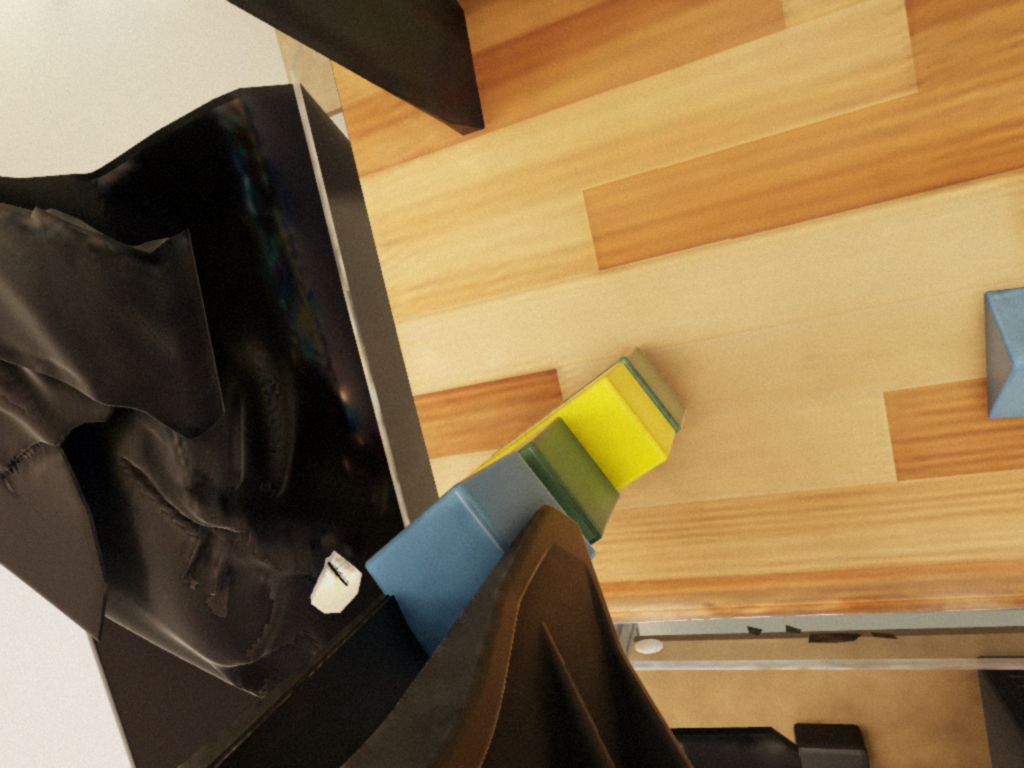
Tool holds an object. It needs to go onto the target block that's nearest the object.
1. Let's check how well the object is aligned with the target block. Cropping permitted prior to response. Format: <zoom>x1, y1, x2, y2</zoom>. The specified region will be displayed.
<zoom>330, 300, 670, 640</zoom>
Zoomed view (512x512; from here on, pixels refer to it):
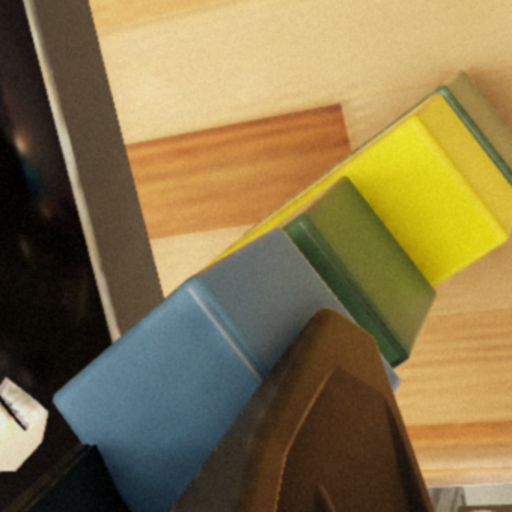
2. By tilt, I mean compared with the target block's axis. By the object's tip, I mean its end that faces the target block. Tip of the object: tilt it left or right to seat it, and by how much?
Left by 4°
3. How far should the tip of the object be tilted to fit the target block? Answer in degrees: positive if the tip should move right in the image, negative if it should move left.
-4°
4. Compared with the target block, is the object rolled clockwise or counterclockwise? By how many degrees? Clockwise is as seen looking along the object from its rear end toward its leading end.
4° counterclockwise
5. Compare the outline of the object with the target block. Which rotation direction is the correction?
Clockwise
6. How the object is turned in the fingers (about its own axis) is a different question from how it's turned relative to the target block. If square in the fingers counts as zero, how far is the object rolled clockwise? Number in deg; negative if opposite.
-13
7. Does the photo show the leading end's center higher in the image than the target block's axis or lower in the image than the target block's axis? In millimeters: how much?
1.8 mm higher
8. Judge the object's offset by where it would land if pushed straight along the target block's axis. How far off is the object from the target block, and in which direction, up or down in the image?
1.8 mm up
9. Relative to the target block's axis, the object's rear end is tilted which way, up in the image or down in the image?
up
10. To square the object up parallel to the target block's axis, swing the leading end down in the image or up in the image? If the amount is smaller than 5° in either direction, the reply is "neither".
neither
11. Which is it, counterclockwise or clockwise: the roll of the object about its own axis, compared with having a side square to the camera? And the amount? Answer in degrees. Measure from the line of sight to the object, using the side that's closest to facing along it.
4° clockwise
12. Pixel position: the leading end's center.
(273, 352)
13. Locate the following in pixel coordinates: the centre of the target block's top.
(289, 331)
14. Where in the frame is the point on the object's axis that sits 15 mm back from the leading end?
(232, 391)
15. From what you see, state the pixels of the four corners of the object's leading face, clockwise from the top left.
(155, 328), (280, 221), (405, 380), (267, 478)
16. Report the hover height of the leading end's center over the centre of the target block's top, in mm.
11.9
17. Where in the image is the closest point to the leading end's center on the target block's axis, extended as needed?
(265, 362)
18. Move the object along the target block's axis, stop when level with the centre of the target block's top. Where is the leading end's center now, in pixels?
(297, 322)
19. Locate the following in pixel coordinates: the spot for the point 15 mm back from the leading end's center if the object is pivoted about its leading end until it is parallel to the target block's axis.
(238, 398)
